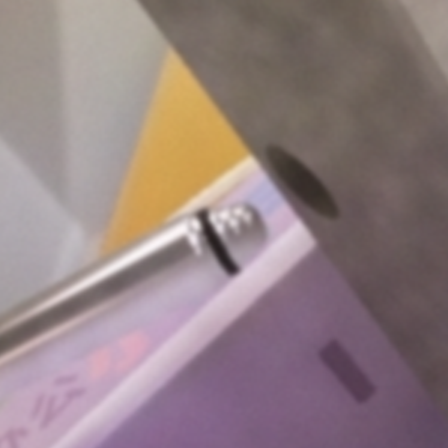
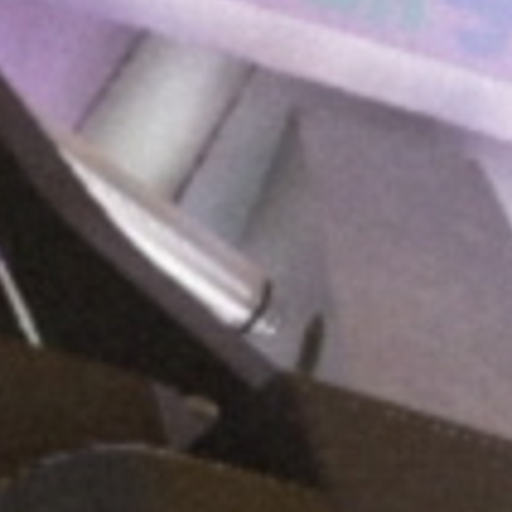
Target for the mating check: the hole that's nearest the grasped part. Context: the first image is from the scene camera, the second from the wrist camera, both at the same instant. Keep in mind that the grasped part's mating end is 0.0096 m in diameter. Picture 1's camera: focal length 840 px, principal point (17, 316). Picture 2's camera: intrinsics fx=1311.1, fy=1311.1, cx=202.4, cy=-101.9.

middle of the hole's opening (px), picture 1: (301, 182)
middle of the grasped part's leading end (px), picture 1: (261, 218)
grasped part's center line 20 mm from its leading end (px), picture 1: (107, 300)
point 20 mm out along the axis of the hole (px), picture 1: (163, 307)
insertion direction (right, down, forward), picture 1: [0.73, -0.68, -0.08]
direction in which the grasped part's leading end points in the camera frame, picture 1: [0.82, -0.45, -0.35]
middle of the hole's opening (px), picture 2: (309, 353)
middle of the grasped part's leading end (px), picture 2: (276, 325)
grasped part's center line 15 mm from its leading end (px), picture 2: (191, 264)
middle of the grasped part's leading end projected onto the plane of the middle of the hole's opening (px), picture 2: (313, 337)
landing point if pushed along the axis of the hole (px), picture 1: (297, 185)
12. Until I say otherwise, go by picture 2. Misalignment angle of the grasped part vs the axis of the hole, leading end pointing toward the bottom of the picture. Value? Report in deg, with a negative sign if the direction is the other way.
15
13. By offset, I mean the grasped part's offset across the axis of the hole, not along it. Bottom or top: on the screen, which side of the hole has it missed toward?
top
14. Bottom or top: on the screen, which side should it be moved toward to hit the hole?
bottom
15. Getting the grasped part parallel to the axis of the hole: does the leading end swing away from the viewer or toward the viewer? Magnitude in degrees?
15° toward
